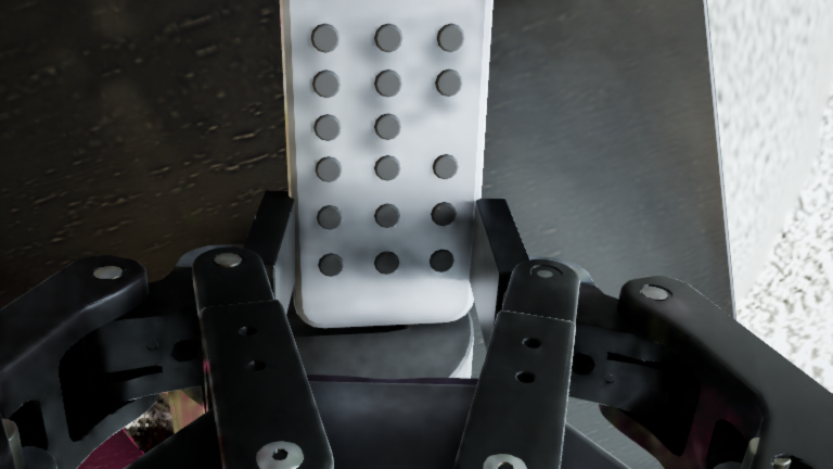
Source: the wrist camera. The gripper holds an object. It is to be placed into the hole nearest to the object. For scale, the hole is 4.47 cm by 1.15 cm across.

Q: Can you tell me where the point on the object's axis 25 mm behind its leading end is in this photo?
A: x=385, y=226

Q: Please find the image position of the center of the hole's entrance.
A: x=320, y=322

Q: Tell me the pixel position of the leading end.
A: x=384, y=318

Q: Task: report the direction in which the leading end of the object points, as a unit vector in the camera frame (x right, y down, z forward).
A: [-0.02, 0.91, 0.42]

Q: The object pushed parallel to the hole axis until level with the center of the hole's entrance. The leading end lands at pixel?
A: x=384, y=321

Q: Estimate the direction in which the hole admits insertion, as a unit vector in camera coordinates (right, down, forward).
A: [-0.03, 0.88, 0.48]

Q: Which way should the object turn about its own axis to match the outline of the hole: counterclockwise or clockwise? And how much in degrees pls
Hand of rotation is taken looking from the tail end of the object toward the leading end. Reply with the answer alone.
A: 0°

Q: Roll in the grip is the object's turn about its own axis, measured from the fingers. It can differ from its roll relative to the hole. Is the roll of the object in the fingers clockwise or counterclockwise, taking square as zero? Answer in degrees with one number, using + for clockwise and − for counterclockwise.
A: -5

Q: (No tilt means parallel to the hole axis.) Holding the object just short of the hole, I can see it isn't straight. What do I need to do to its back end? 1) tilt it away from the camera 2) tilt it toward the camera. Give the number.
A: 2

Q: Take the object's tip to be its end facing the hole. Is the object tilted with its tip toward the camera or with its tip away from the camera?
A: It's tilted 4° with its tip toward the camera.

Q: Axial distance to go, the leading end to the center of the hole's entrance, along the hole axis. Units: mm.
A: 0.9 mm

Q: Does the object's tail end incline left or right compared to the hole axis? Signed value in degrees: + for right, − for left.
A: 0

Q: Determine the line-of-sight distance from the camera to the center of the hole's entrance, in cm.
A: 20.1 cm

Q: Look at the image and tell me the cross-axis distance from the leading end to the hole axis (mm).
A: 15.9
